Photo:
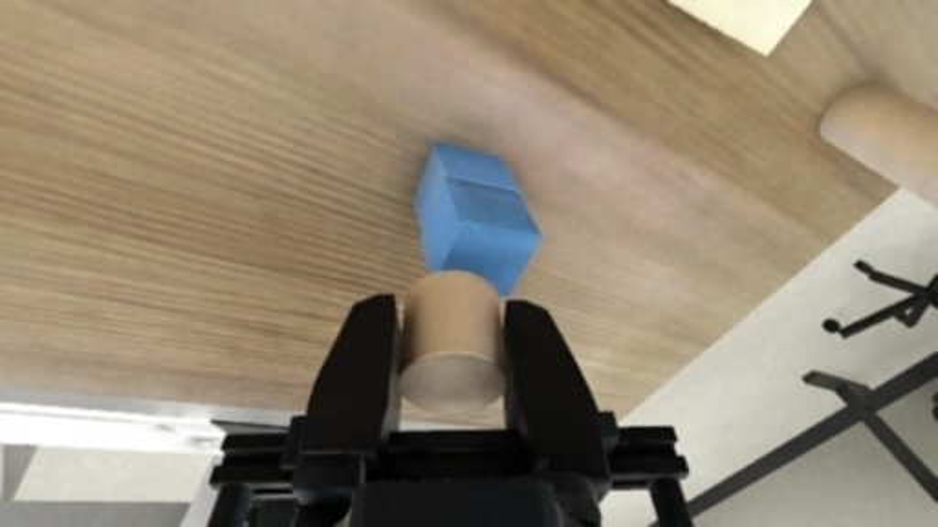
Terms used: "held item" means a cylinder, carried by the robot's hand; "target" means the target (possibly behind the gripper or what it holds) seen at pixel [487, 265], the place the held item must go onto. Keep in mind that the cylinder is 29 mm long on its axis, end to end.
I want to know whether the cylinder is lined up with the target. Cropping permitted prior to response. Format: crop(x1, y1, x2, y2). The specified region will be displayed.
crop(320, 180, 640, 500)
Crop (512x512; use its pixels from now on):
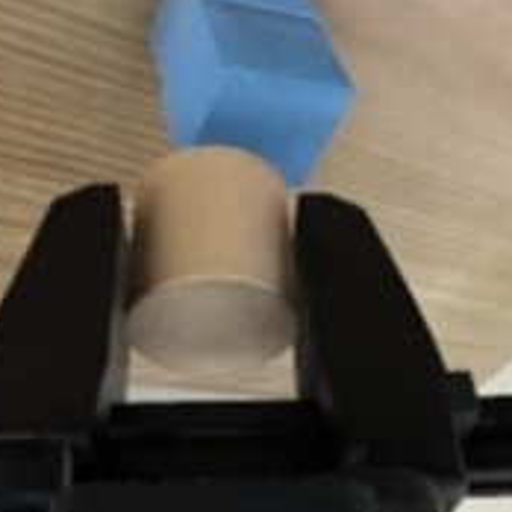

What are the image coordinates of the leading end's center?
(211, 197)

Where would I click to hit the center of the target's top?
(267, 137)

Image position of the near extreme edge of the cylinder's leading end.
(192, 144)

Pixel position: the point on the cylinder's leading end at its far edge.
(228, 243)

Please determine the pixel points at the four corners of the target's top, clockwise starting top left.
(225, 70), (360, 94), (301, 192), (176, 179)

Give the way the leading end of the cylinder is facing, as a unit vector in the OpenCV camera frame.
[-0.03, -0.68, 0.73]

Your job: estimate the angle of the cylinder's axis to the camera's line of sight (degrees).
48 degrees

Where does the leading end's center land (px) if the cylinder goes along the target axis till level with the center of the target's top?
(199, 155)

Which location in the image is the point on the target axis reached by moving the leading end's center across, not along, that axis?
(283, 177)

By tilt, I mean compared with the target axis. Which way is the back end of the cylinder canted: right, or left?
It's canted left.

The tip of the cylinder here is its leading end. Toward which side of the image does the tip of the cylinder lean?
Right
